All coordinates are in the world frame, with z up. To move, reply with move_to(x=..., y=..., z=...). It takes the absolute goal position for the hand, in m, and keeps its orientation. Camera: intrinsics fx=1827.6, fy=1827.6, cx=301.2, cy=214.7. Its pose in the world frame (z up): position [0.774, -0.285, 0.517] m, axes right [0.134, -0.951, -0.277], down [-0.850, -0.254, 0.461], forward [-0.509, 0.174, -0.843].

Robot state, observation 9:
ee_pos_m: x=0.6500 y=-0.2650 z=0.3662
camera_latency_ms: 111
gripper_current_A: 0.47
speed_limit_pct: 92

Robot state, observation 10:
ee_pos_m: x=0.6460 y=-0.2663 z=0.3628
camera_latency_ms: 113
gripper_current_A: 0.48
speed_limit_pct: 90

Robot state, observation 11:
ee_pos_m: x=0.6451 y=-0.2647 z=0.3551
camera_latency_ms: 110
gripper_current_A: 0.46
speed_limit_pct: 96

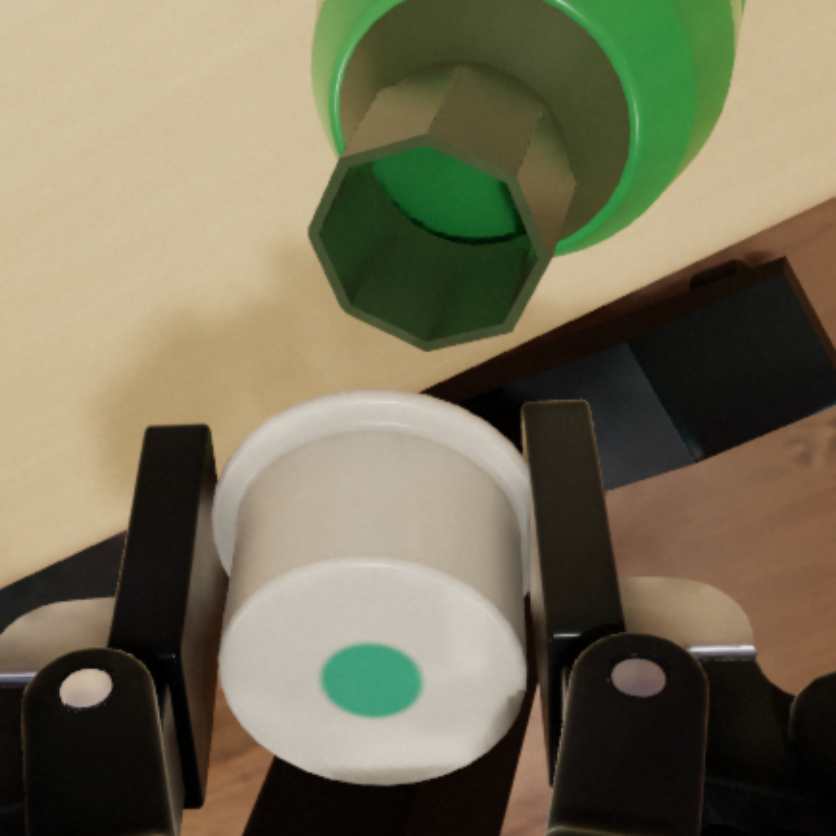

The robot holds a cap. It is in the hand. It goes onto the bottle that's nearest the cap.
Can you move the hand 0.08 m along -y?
move_to(x=0.6451, y=-0.3447, z=0.3551)
